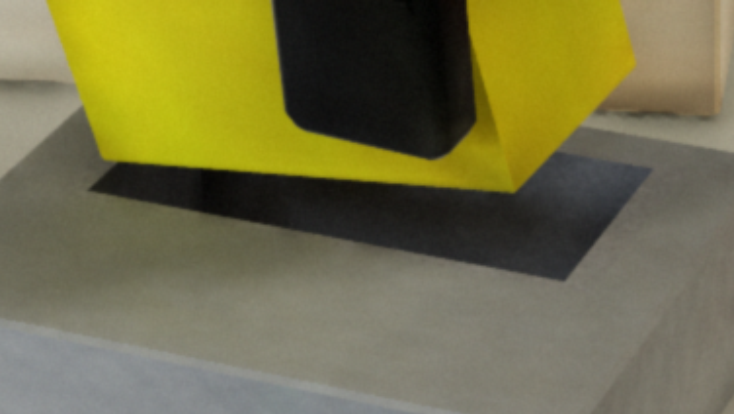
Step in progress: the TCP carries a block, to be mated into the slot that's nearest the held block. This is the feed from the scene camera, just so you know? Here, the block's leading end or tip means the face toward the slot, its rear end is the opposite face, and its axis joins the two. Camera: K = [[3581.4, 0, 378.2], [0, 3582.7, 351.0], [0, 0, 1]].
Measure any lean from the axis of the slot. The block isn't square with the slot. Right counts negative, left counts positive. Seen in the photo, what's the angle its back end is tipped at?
14°
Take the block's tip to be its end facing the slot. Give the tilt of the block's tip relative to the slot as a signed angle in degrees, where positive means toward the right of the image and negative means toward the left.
+14°
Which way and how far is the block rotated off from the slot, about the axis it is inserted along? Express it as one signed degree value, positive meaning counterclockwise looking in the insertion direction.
-9°
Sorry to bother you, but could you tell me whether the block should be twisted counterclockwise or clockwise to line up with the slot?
Counterclockwise
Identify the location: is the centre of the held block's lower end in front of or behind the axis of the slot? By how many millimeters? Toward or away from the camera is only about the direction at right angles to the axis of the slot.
in front, 0.1 mm
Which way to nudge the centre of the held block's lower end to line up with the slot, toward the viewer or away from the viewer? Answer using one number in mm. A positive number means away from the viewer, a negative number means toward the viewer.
0.1
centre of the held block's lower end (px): (365, 116)
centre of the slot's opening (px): (370, 179)
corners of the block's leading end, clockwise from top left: (102, 162), (232, 46), (638, 67), (515, 195)
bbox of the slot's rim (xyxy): [86, 88, 654, 281]
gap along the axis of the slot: 8.6 mm
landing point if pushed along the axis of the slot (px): (367, 180)
